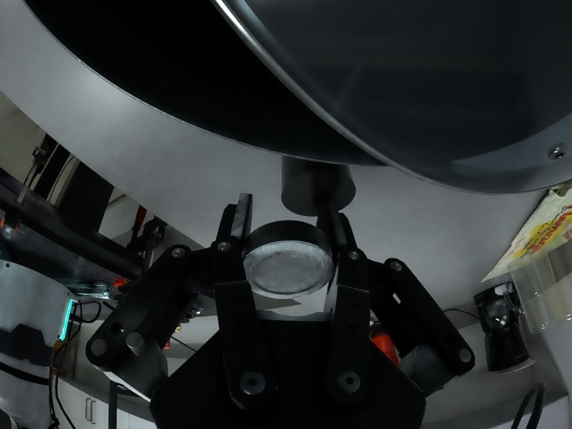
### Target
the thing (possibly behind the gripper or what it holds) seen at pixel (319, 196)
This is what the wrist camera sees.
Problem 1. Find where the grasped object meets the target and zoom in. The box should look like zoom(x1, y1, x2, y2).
zoom(180, 70, 440, 330)
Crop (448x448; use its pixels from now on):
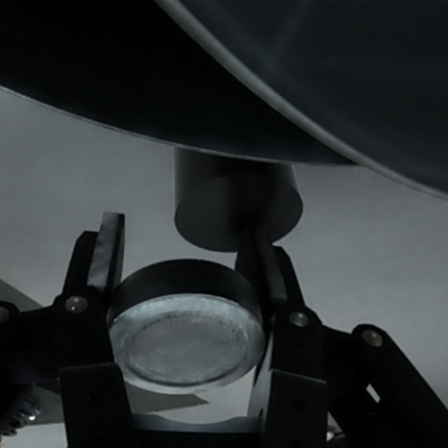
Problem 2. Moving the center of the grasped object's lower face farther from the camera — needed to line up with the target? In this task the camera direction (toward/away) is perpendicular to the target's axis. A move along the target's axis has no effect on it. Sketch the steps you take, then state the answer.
Leading end at (183, 314), target at (239, 217)
Gap along the axis ≈ 33.4 mm
Pushed straight on, it lands at (179, 216)
Its miss has a component of 6.6 px closer to the camera
Scale that way ≈ 1.96 px/mm
Offset = 6.6 / 1.96 = 3.4 mm
=> Yes
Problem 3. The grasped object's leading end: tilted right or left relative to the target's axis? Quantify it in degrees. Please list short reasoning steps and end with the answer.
Leading end at (183, 314)
10 mm back along its center line: (184, 343)
If it were straight, that would be at (184, 349)
The difference has a component of 1.0 px right
At about 3.87 px/mm, that's 1.0 / 3.87 = 0.3 mm
Its rear end leans asin(0.3 / 10) = 2° that way, so its leading end points left
=> Left, 2°
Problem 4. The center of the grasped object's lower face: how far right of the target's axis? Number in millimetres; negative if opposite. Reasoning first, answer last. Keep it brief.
Leading end at (183, 314), target at (239, 217)
Gap along the axis ≈ 33.4 mm
Pushed straight on, it lands at (179, 216)
Its miss has a component of 60.1 px left
Scale that way ≈ 3.21 px/mm
Offset = 60.1 / 3.21 = 18.7 mm
=> -18.7
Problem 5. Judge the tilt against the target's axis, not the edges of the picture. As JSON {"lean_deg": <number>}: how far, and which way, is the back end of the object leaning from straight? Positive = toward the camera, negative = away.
{"lean_deg": 15}
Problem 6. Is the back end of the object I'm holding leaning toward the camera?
Yes.
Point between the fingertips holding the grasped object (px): (181, 237)
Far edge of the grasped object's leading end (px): (191, 358)
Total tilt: 15°
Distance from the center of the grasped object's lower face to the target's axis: 19.0 mm
